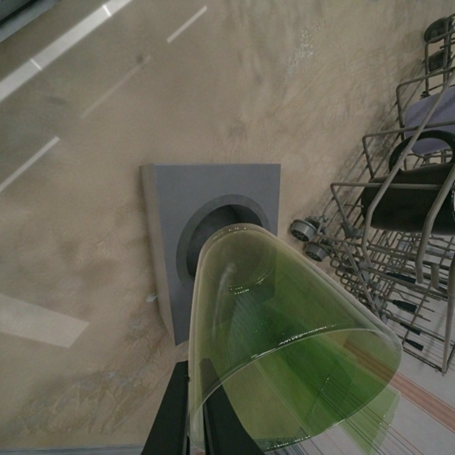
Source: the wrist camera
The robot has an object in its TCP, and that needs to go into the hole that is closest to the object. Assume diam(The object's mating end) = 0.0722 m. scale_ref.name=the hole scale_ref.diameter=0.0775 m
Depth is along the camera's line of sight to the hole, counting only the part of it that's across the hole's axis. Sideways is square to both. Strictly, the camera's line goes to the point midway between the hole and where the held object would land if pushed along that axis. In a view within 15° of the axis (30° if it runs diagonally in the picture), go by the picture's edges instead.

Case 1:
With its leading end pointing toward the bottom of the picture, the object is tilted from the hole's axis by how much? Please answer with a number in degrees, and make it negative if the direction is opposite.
-21
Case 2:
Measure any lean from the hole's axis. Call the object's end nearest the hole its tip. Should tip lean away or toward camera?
toward
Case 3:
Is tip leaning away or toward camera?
away
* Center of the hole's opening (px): x=230, y=250
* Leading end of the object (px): x=238, y=258
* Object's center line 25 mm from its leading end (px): x=247, y=279
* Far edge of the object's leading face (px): x=263, y=275
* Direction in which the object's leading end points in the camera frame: [-0.21, -0.43, 0.88]
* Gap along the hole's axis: 12.3 mm
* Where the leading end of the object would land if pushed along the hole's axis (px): x=229, y=253
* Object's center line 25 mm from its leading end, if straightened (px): x=260, y=271
